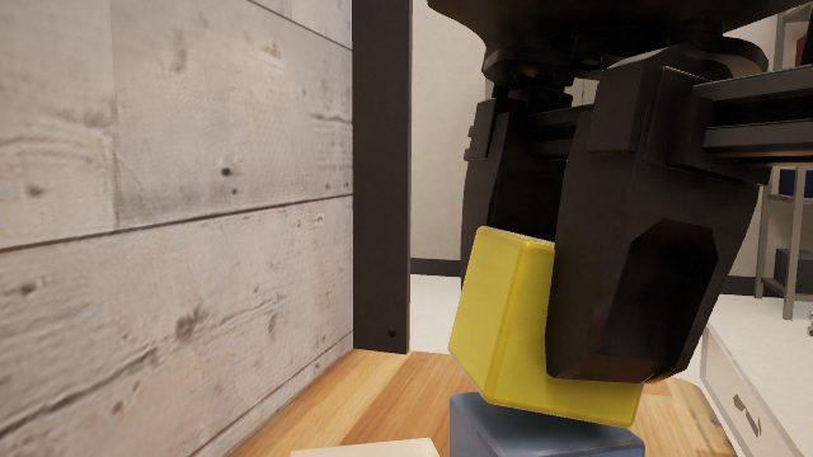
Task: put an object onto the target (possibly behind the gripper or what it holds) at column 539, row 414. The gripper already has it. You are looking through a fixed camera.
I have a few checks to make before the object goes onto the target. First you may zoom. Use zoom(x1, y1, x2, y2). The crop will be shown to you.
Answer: zoom(350, 127, 680, 457)
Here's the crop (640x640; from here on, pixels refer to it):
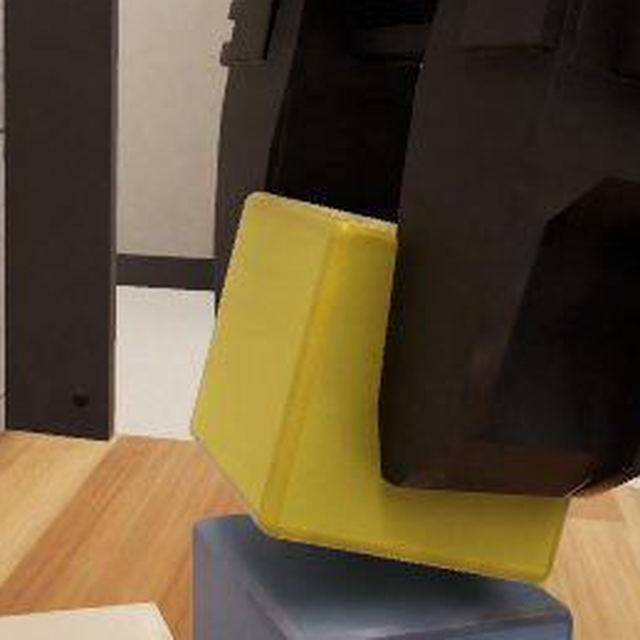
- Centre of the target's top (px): (366, 557)
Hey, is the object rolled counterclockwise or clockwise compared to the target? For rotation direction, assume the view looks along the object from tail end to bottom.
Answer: Clockwise
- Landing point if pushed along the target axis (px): (347, 558)
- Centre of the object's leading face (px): (349, 506)
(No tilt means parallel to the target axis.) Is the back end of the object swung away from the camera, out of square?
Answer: Yes
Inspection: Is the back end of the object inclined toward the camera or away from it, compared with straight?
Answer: The back end is inclined 6° away from the camera.
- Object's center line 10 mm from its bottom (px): (374, 413)
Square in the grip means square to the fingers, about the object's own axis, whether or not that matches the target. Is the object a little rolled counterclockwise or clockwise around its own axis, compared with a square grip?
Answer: Clockwise
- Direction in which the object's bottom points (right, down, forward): [-0.24, 0.97, 0.06]
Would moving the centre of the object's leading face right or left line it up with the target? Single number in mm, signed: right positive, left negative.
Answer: 1.9
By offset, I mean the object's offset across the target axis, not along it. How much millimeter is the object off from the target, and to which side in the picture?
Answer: 1.9 mm to the left
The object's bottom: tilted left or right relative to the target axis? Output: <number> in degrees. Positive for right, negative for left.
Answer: -12
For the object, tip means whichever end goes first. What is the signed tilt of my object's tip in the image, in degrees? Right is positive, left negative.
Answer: -12°
